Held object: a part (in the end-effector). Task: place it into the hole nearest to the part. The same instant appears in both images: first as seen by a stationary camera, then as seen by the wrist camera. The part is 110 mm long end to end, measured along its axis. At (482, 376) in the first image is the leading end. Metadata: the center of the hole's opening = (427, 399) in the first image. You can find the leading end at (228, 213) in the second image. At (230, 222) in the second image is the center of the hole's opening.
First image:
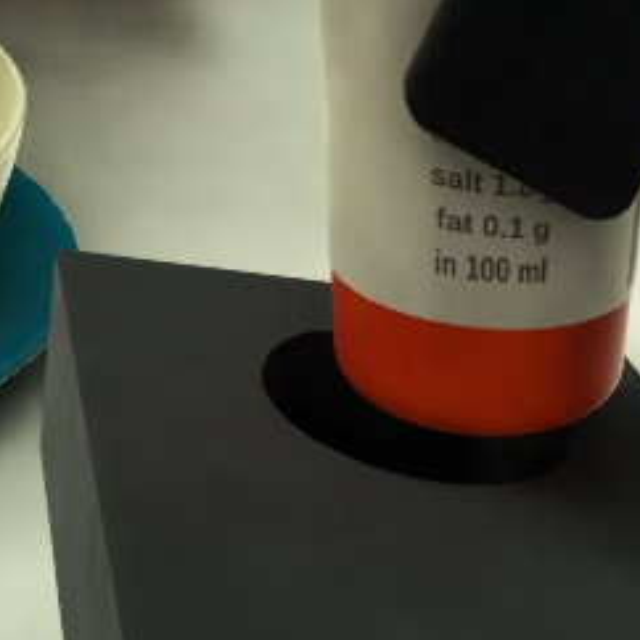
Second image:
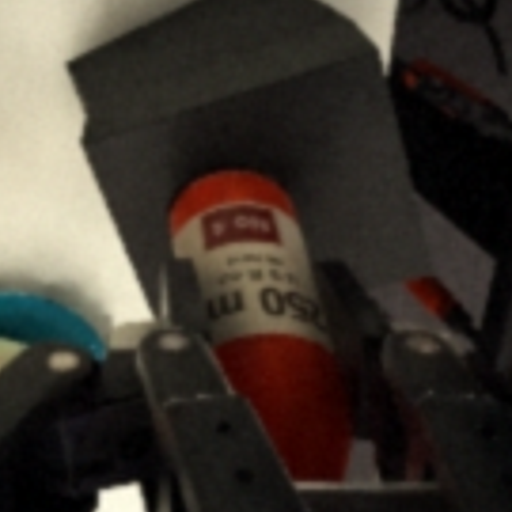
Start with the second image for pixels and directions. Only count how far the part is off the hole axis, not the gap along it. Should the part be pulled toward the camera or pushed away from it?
pushed
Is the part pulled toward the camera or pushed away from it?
pulled
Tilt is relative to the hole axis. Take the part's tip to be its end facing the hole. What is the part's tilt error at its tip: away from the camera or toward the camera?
The tip is off by 12° toward the camera.
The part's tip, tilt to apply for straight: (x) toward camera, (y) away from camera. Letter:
y
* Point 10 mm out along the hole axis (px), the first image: (446, 325)
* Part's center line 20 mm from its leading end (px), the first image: (489, 218)
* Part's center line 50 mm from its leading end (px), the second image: (260, 372)
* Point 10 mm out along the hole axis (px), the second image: (234, 242)
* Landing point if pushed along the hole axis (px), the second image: (227, 205)
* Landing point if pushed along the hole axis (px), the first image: (474, 406)
